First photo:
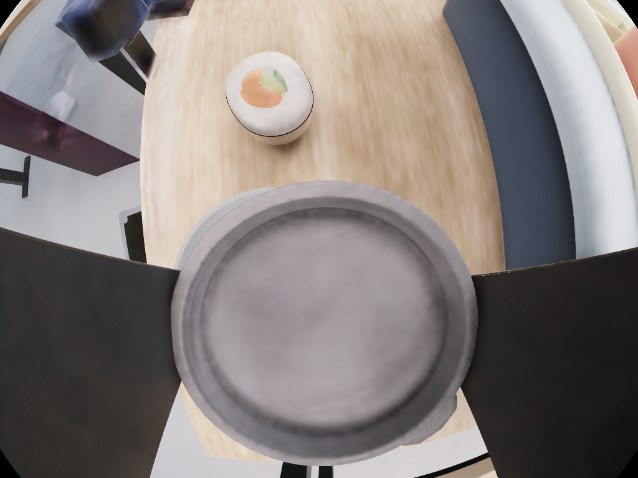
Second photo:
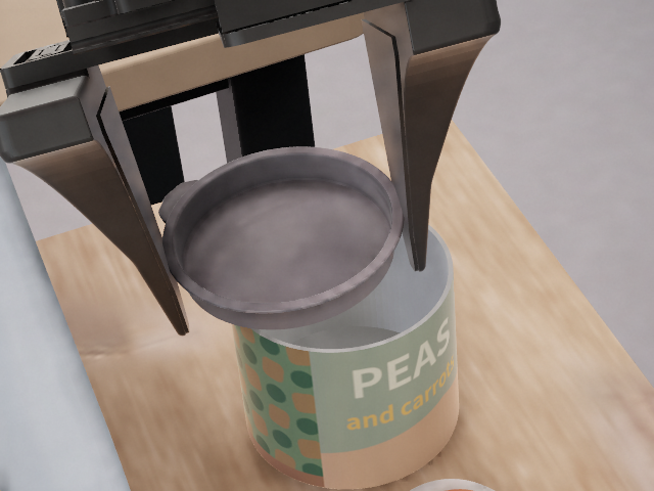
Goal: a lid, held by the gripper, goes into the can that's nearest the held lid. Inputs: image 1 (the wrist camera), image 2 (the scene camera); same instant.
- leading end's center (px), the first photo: (325, 336)
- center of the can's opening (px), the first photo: (276, 309)
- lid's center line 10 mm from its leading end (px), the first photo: (328, 354)
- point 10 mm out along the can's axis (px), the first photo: (268, 322)
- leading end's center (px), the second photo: (287, 253)
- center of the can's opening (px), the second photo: (338, 273)
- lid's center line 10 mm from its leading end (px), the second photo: (282, 226)
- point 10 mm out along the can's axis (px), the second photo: (335, 246)
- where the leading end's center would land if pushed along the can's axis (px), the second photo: (290, 275)
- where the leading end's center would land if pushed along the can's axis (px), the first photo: (325, 324)

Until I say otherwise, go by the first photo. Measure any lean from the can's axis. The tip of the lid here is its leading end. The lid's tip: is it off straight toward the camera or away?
Away, by 2°.

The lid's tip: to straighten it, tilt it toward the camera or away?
Toward, by 2°.

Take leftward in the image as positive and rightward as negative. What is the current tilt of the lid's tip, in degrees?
3°

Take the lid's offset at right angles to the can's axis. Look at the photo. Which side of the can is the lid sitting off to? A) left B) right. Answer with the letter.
B

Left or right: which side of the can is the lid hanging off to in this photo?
right

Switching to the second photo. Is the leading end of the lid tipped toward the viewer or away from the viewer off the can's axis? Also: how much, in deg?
away, 1°

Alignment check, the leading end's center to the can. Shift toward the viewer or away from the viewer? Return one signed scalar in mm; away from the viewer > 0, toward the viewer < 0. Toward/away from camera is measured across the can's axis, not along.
-2

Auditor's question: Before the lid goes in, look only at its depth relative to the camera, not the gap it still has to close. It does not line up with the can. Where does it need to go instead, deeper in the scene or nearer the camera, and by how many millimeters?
Nearer the camera, 2 mm
